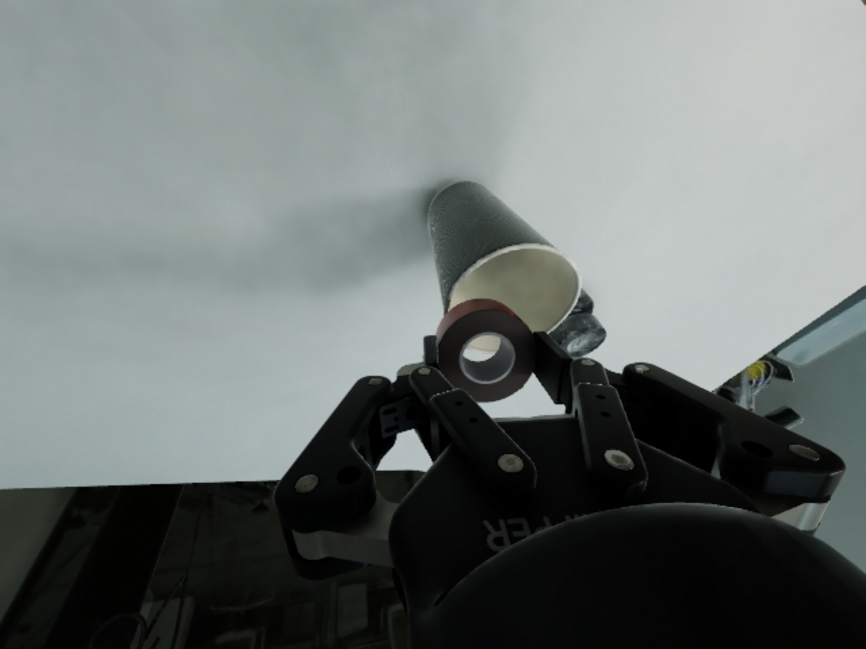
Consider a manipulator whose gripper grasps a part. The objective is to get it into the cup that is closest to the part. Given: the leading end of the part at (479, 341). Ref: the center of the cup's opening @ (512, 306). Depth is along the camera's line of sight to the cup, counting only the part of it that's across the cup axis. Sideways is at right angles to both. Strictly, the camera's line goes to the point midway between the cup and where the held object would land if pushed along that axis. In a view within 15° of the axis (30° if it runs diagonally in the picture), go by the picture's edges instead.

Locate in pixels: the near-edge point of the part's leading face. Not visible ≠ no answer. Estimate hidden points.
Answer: (458, 304)

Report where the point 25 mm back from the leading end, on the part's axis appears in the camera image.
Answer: (487, 358)

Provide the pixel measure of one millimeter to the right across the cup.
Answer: 1.6

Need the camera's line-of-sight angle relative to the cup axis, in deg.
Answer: 47°

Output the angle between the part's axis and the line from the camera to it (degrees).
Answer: 23°

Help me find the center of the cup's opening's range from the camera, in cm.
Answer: 21.0 cm

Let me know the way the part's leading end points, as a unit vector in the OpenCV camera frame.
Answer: [-0.03, -0.30, 0.95]

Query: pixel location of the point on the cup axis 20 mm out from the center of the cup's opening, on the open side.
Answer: (525, 328)

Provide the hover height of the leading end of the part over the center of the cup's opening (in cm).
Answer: 1.80 cm

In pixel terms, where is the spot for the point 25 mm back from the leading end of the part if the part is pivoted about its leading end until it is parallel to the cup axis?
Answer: (492, 374)

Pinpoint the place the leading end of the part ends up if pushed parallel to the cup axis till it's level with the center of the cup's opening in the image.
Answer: (471, 321)

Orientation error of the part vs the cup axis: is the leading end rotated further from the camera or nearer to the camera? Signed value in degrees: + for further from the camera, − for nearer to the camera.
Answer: 27

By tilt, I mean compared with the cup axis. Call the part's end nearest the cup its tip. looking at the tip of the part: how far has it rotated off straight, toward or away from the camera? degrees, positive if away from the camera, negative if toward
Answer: +27°

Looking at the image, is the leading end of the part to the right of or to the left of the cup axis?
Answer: Left
